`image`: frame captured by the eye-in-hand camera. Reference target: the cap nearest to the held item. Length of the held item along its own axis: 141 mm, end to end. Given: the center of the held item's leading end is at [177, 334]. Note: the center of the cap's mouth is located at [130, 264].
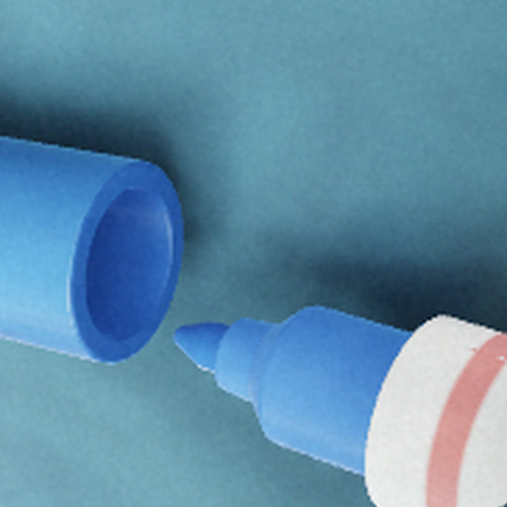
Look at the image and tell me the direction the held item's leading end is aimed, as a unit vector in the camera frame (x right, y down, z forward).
[-0.81, -0.30, 0.50]

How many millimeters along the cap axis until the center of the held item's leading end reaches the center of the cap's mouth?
2.5 mm

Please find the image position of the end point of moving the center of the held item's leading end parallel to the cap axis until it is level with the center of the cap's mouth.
[154, 329]

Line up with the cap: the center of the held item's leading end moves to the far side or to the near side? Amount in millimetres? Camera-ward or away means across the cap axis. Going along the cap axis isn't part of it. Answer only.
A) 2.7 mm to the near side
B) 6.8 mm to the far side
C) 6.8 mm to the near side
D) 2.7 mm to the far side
C

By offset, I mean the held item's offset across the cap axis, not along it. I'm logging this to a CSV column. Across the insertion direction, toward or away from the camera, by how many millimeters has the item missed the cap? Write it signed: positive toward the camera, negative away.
-6.8

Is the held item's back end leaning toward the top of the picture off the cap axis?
No

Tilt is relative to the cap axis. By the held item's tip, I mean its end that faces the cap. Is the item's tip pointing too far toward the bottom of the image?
No

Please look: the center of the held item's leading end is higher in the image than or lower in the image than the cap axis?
Lower

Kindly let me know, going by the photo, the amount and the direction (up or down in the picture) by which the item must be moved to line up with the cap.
Up, 5.5 mm
